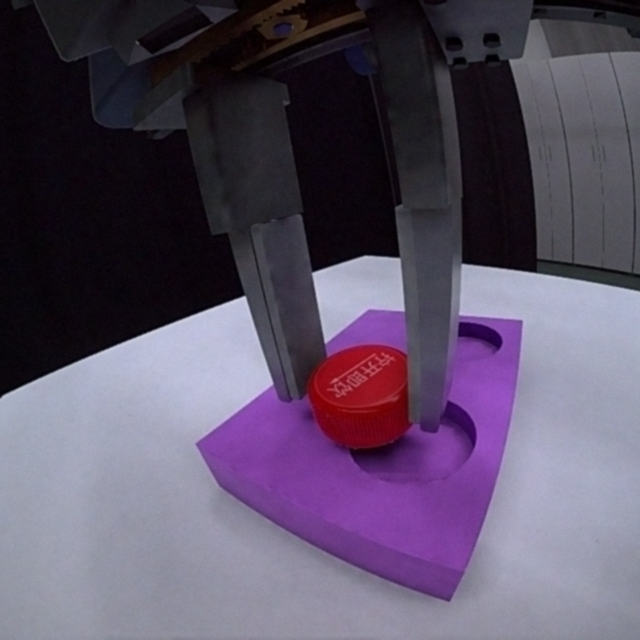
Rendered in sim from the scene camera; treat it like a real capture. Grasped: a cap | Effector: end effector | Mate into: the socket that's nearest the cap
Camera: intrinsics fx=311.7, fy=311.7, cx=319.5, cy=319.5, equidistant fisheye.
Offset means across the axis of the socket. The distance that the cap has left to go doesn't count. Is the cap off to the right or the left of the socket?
It's off to the left.
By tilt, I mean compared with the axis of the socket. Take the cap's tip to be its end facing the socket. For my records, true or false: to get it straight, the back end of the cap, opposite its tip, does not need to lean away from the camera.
False
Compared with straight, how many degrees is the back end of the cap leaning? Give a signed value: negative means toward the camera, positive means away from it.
-6°
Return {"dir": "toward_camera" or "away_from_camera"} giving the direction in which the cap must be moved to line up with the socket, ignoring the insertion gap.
{"dir": "toward_camera"}
